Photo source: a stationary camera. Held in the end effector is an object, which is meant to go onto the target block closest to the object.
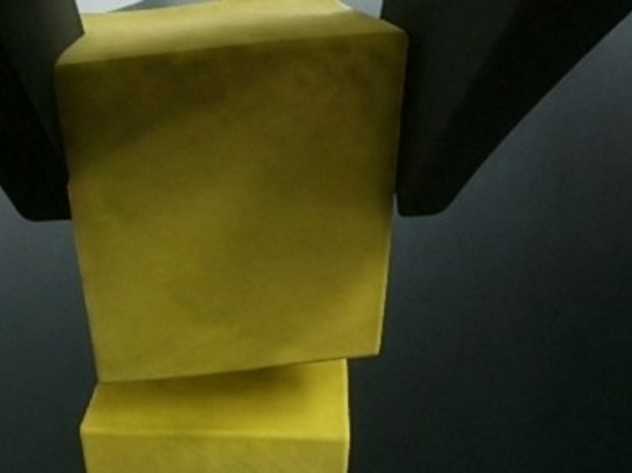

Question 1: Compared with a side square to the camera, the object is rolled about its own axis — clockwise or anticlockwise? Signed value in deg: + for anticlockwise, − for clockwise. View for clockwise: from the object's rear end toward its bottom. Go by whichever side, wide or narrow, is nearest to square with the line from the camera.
+7.2
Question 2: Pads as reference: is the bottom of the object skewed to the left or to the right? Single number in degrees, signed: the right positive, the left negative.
+0.4
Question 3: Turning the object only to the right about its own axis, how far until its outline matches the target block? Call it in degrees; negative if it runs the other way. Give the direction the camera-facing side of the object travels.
-14.0
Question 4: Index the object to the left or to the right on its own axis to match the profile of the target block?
Left
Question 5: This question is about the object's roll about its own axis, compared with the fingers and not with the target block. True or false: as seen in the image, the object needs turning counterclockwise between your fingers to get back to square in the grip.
False
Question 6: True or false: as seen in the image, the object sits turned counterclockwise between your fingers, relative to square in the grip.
True
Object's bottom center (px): (220, 309)
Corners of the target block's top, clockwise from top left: (126, 305), (344, 306), (349, 435), (74, 427)
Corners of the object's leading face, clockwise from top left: (93, 271), (315, 248), (384, 358), (97, 389)
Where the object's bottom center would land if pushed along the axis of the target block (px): (222, 362)
